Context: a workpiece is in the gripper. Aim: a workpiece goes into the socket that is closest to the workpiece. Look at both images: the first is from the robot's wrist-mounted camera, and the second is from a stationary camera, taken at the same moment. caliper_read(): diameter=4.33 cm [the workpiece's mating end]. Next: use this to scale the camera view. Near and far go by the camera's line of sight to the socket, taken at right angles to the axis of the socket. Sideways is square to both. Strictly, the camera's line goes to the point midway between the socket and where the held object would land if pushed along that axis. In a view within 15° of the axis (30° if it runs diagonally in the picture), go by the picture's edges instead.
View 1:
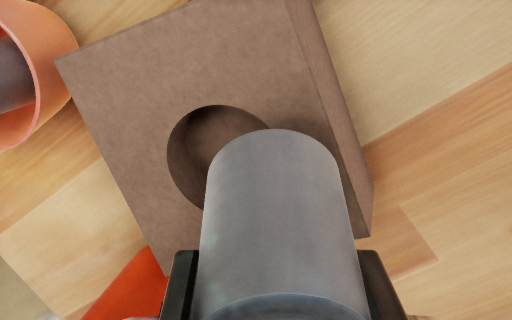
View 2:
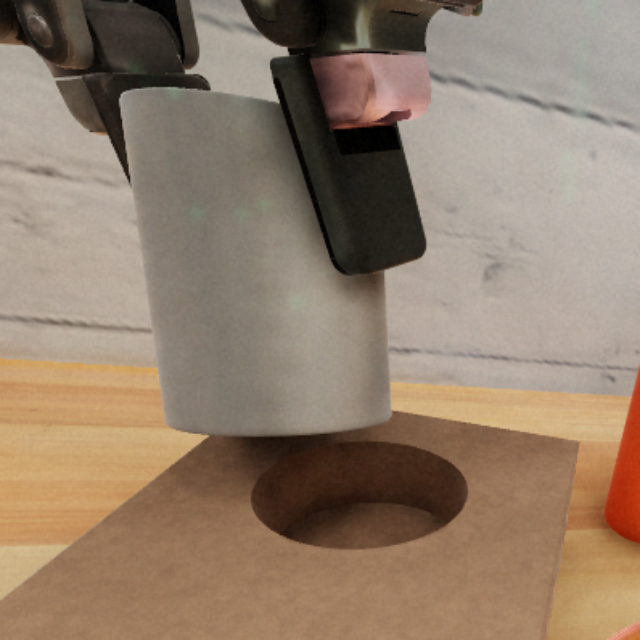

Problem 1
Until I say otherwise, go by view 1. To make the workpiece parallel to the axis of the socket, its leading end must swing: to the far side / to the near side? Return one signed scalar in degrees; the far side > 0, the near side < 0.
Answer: 5

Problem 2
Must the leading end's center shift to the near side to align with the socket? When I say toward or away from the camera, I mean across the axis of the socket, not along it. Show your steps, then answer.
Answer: View 1: leading end at (273, 182), socket at (225, 164)
View 2: leading end at (287, 419), socket at (366, 488)
Let g be the gap along the axis, d the offset away from view 1's camera, and s the offset to the right in view 1
s ≈ 17.2 mm
In view 1 it looks -4.1 mm out along the axis: 0.51 g + 0.85 d - 0.08 s = -4.1
In view 2 it looks 16.6 mm out along the axis: 0.83 g + 0.2 d + 0.52 s = 16.6
Solving: g = 11.7 mm, d = -10.2 mm
Answer: No

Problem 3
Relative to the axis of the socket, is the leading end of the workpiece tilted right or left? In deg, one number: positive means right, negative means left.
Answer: -18

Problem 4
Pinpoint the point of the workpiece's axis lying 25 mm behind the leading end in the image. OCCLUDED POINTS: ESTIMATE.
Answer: (276, 238)

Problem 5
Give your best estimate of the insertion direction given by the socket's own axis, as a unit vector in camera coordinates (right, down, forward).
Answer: [0.24, -0.42, 0.88]

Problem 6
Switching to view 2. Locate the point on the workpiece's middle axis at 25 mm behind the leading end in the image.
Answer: (277, 306)

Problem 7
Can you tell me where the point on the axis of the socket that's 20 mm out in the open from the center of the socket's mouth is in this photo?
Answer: (364, 412)

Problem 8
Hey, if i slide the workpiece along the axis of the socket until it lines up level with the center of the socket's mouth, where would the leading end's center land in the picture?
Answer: (291, 462)

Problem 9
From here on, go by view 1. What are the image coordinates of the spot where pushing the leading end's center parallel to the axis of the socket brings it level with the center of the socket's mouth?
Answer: (280, 166)

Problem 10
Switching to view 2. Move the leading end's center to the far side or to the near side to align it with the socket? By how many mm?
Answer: Near side, 13.3 mm

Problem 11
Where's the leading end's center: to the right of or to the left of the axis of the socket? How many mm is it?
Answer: Left, 15.0 mm
